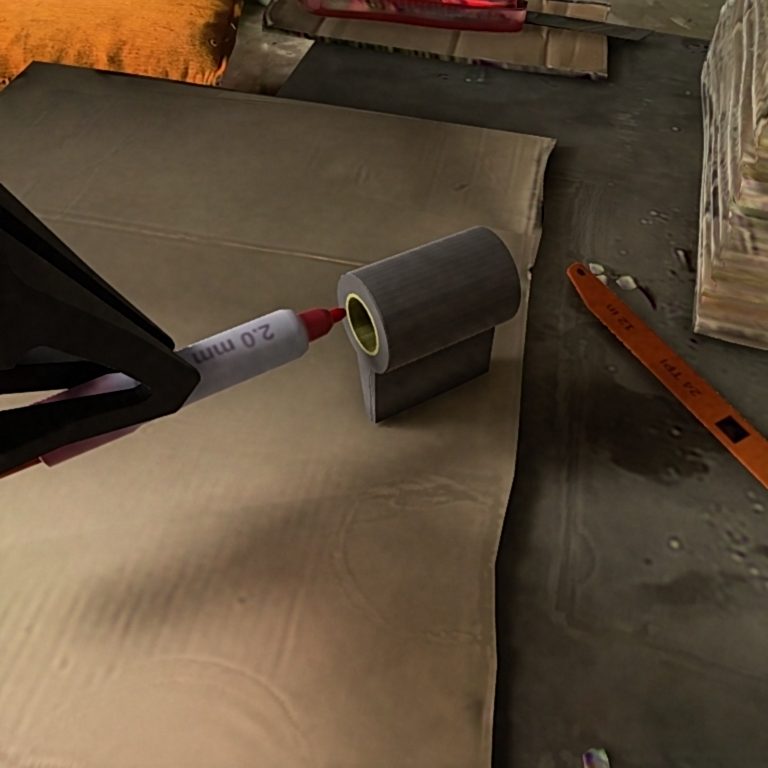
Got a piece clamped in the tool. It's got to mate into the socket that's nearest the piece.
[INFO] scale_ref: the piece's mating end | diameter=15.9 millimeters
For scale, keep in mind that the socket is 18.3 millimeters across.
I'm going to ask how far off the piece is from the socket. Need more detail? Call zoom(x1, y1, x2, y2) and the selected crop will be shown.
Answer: zoom(170, 220, 460, 510)
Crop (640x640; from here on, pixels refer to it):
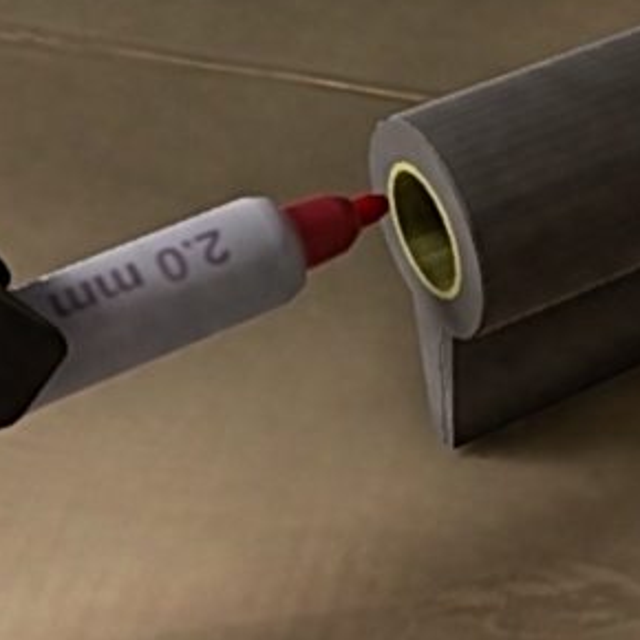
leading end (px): (389, 201)
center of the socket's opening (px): (423, 231)
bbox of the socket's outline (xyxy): [392, 170, 456, 291]
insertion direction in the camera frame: [0.86, -0.37, 0.35]
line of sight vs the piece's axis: 71°
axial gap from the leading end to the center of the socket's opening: 1.6 mm
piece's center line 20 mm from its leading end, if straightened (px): (262, 249)
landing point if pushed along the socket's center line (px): (399, 197)
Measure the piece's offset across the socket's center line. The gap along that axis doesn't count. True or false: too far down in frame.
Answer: False
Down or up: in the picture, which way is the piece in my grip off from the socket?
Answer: up
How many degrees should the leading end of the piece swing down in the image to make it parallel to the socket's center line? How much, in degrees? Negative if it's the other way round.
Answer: 1
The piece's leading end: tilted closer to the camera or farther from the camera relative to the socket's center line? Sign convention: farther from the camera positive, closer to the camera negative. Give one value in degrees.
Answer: -1
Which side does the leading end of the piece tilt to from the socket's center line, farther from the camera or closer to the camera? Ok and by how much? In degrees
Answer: 1° closer
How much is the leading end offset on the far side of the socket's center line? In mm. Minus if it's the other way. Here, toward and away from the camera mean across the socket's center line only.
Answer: 4.4
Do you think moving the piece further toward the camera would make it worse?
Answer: No
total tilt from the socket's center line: 1°
